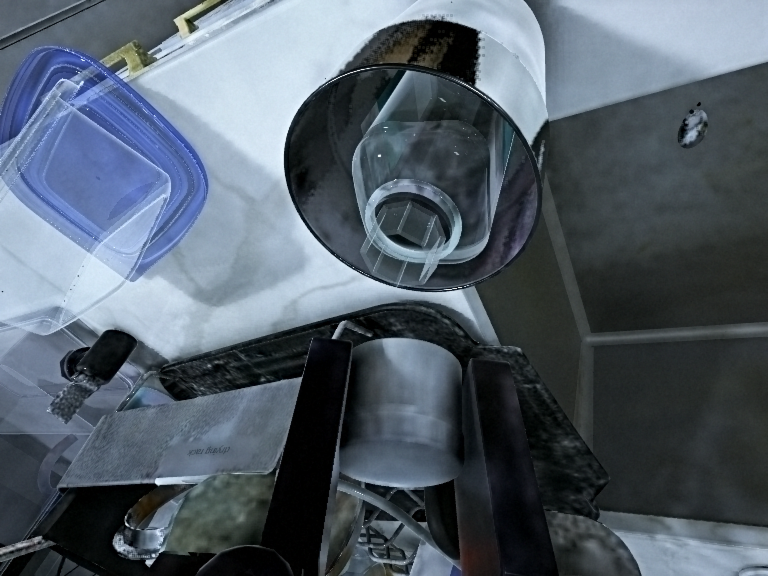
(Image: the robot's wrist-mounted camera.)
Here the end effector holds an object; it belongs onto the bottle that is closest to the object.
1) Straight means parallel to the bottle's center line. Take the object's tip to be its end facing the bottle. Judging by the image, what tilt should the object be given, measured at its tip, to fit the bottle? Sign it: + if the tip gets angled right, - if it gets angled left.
14°
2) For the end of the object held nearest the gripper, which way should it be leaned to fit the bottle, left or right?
left
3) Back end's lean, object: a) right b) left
a
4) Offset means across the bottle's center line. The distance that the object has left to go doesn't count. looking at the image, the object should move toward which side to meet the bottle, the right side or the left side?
the left side
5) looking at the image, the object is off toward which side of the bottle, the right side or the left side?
the right side
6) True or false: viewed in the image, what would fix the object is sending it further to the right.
False
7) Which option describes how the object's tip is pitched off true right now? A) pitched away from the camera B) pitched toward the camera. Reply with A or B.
B
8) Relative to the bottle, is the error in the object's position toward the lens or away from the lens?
Away from the lens
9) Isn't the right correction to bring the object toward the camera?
Yes
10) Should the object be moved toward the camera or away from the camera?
toward the camera
